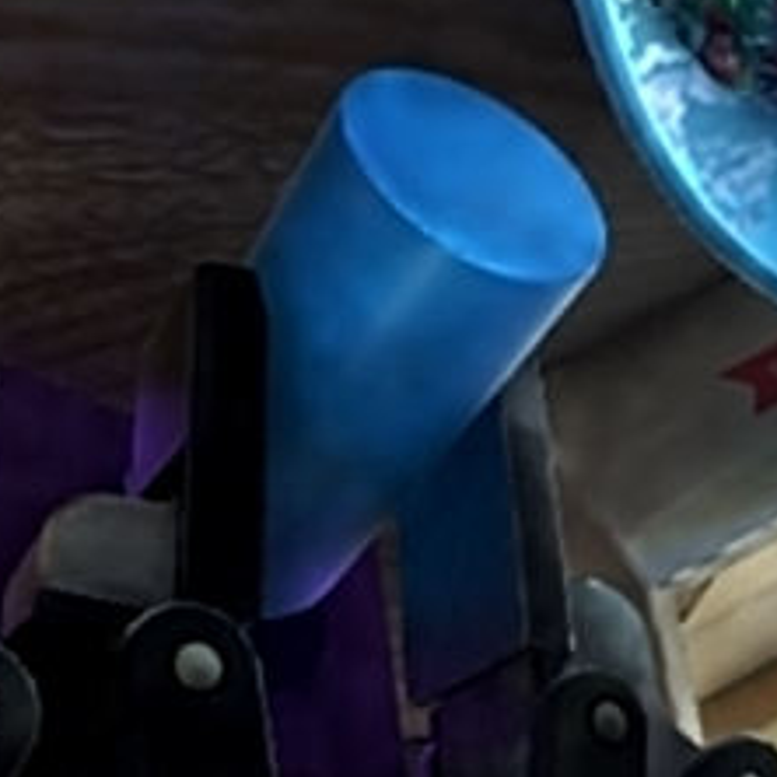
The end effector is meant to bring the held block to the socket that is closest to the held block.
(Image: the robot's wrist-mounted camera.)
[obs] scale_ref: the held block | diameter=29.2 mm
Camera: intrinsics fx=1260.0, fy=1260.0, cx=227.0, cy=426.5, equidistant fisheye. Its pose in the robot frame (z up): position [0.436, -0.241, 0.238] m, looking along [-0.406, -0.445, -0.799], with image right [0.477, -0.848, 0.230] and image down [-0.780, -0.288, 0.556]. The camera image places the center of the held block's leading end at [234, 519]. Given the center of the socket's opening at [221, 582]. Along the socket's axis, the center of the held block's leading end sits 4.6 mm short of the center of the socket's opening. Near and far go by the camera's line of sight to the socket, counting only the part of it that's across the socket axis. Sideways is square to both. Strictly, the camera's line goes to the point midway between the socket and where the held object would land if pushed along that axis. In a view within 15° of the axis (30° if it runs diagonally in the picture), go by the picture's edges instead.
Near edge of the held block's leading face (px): [171, 587]
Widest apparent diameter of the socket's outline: 256 px
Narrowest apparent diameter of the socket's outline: 170 px
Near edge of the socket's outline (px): [158, 650]
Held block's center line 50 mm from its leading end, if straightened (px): [487, 239]
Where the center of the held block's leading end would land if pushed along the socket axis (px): [215, 540]
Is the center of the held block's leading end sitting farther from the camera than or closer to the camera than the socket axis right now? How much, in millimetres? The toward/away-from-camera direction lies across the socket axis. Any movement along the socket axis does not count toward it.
Farther, 5.2 mm
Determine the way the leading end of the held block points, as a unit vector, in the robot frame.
[-0.94, -0.16, -0.31]
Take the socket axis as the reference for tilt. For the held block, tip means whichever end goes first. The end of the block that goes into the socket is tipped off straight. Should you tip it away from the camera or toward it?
toward
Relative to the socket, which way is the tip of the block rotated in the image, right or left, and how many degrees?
Right, 4.8 degrees
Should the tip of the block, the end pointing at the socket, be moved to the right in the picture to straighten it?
No
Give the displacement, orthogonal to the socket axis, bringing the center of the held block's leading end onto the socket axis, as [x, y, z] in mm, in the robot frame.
[-1.6, -0.1, 6.4]
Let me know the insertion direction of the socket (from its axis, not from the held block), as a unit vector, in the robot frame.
[-0.97, 0.00, -0.25]
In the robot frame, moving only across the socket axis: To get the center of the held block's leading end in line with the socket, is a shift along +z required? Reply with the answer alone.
Yes
